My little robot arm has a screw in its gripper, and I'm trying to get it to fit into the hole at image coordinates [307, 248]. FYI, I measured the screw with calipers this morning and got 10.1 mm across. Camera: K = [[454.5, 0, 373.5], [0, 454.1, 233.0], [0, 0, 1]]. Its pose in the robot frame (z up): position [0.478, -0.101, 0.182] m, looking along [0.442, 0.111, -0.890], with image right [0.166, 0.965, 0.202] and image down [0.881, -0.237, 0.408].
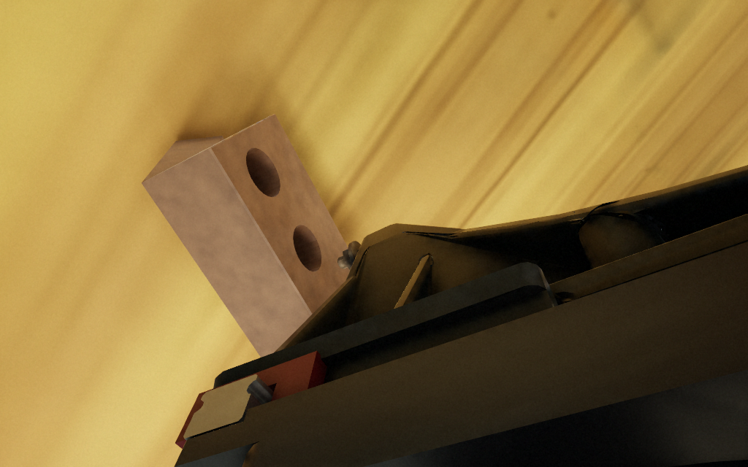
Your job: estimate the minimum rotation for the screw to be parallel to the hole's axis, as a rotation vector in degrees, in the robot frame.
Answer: [0, 1, -3]
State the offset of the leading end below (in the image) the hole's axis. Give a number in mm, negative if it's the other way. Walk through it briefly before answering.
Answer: Leading end at x=340, y=263, hole at x=307, y=248
Gap along the axis ≈ 6.1 mm
Pushed straight in, it lands at x=324, y=269
Its miss has a component of 25.3 px down in the image
Scale that way ≈ 3.05 px/mm
Offset = 25.3 / 3.05 = 8.3 mm
Answer: 8.3
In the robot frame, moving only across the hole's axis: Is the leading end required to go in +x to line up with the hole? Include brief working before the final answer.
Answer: Move down in the image ≈ -8.3 mm, along [0.88, 0.11, 0.46]
Move away from the camera ≈ -6.0 mm, along [0.37, 0.45, -0.81]
x: -8.3 × 0.88 + -6.0 × 0.37 = -9.5 mm
Answer: No
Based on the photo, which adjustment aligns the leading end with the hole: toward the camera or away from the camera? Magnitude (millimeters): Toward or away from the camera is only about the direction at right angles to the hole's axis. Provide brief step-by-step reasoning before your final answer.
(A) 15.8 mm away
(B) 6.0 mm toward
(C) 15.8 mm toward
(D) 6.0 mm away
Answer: Leading end at x=340, y=263, hole at x=307, y=248
Gap along the axis ≈ 6.1 mm
Pushed straight in, it lands at x=324, y=269
Its miss has a component of 8.7 px away from the camera
Scale that way ≈ 1.45 px/mm
Offset = 8.7 / 1.45 = 6.0 mm
Answer: B
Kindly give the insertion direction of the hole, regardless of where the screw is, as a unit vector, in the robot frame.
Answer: [0.29, -0.89, -0.35]
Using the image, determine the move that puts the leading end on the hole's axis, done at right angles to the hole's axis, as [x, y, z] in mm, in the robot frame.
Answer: [-9.6, -3.6, 1.1]
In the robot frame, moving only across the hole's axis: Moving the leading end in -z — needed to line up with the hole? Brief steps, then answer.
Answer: Move down in the image ≈ -8.3 mm, along [0.88, 0.11, 0.46]
Move away from the camera ≈ -6.0 mm, along [0.37, 0.45, -0.81]
z: -8.3 × 0.46 + -6.0 × -0.81 = 1.0 mm
Answer: No
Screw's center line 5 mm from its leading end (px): x=353, y=258
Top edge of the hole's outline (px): x=299, y=224
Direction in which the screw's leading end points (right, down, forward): [-0.86, 0.36, 0.36]
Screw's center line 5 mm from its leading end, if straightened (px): x=353, y=258
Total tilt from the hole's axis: 3°
